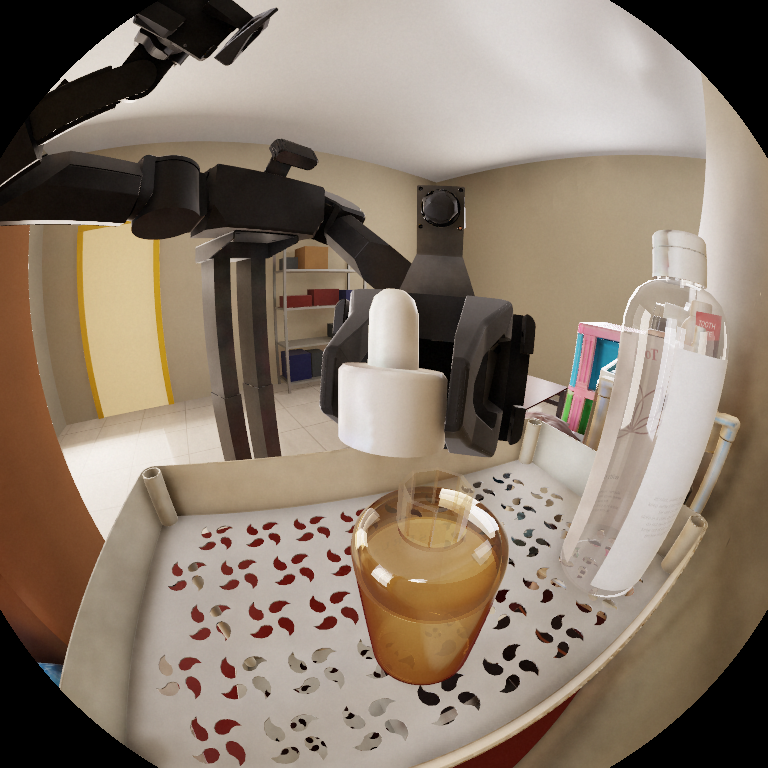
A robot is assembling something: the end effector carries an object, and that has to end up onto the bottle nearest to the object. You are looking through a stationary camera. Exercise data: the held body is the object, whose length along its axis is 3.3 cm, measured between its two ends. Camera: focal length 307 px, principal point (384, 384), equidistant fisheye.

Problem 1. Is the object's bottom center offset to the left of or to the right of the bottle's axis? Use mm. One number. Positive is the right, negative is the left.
-12
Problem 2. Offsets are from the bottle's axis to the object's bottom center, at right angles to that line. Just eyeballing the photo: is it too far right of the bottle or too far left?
It's too far left.
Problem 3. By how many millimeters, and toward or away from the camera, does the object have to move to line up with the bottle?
3 mm away from the camera.
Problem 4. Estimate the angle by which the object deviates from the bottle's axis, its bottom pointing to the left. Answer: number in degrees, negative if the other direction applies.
3
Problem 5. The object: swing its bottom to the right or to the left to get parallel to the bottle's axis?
Right
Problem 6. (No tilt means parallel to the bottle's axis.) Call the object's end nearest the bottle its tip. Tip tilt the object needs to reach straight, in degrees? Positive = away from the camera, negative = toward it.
+12°
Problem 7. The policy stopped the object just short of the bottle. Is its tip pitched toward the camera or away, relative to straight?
Its tip is pitched toward the camera.
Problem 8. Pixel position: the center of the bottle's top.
(436, 487)
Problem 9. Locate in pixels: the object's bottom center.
(391, 438)
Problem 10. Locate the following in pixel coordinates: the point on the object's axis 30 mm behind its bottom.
(404, 306)
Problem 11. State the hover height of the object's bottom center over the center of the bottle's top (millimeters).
15 mm
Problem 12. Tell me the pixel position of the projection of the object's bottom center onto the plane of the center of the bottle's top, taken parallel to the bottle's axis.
(389, 491)
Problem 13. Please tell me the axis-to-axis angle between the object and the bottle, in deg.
12 deg
